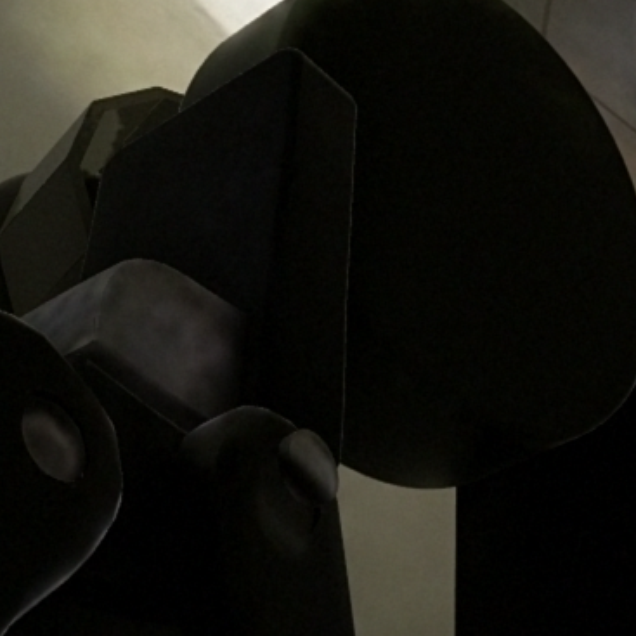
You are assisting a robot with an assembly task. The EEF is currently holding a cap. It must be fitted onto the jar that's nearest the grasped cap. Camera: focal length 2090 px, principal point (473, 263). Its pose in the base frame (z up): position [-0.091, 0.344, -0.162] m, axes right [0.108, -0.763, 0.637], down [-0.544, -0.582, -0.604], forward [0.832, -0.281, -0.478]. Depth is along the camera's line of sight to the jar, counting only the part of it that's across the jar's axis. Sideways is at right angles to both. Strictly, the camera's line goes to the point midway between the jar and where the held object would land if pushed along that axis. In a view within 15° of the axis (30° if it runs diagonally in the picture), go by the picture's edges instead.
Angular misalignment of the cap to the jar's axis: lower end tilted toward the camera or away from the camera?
Away

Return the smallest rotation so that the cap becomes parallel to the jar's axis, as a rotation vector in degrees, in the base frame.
[-8, 15, 0]

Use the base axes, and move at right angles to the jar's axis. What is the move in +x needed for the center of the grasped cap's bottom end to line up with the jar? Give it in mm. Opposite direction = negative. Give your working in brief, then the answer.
Move right ≈ -7.8 mm, along [-0.25, -0.97, 0.00]
Move away from the camera ≈ 2.8 mm, along [0.97, -0.25, 0.00]
x: -7.8 × -0.25 + 2.8 × 0.97 = 4.7 mm
Final answer: 4.7

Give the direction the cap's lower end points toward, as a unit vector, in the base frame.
[0.25, 0.14, -0.96]

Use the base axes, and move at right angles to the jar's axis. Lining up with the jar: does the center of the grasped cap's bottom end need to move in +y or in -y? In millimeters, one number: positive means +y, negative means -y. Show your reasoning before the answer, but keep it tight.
Move right ≈ -7.8 mm, along [-0.25, -0.97, 0.00]
Move away from the camera ≈ 2.8 mm, along [0.97, -0.25, 0.00]
y: -7.8 × -0.97 + 2.8 × -0.25 = 6.9 mm
Final answer: 6.9

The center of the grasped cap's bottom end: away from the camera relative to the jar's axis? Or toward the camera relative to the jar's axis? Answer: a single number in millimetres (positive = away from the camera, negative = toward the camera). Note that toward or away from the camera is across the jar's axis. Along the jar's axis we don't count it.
-2.8

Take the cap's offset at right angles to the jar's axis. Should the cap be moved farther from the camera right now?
Yes
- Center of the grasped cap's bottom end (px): (368, 251)
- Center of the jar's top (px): (248, 248)
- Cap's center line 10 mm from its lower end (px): (446, 208)
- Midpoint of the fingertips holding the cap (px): (408, 273)
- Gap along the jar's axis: 10.4 mm
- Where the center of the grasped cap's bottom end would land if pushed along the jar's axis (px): (298, 321)
